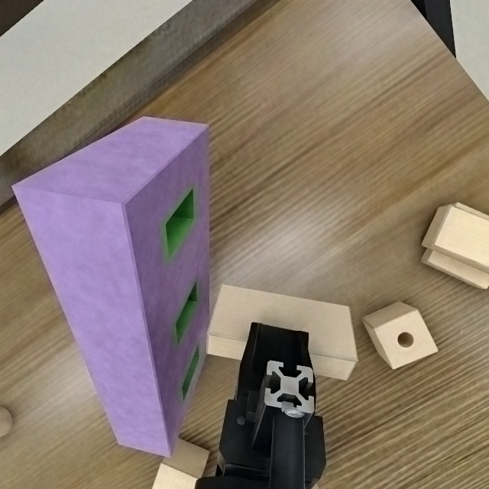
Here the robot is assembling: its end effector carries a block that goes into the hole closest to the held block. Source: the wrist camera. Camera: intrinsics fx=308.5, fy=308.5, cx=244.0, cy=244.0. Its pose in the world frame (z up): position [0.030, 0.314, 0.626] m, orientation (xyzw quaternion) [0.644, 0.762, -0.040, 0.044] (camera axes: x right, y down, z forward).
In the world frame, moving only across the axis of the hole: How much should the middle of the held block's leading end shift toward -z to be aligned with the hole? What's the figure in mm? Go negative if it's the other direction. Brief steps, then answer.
Move toward the bottom of the picture ≈ 0.0 mm, along [0.97, 0.00, 0.26]
Move further from the camera ≈ 19.1 mm, along [0.26, 0.00, -0.97]
z: 0.0 × 0.26 + 19.1 × -0.97 = -18.5 mm
Final answer: 18.5
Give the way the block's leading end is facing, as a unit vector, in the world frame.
[0.00, -1.00, 0.07]
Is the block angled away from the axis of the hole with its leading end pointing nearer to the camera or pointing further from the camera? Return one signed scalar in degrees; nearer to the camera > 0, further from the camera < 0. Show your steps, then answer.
If it were straight, the block would be seen about 80° from end-on
It's seen about 84° from end-on
Its tail end leans 84 - 80 = 4° further from the camera, so its leading end points nearer to the camera
Final answer: 4
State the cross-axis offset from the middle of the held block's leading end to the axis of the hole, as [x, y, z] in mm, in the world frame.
[4.9, 0.0, -18.5]
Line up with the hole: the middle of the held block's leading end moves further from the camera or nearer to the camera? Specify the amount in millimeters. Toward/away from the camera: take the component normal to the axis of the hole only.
19.1 mm further
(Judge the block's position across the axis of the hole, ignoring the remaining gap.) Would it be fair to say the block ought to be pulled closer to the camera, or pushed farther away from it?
pushed
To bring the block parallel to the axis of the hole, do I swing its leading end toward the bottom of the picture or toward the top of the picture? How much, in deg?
1 deg up
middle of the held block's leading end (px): (213, 317)
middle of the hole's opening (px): (187, 311)
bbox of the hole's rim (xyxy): [175, 281, 197, 345]
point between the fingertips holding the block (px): (272, 344)
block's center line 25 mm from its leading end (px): (268, 327)
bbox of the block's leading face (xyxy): [205, 283, 221, 354]
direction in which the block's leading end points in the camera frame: [-0.98, -0.17, 0.05]
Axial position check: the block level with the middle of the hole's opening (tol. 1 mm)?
no
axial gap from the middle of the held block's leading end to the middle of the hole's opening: 17.4 mm
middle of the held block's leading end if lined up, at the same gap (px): (219, 318)
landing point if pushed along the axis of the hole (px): (177, 309)
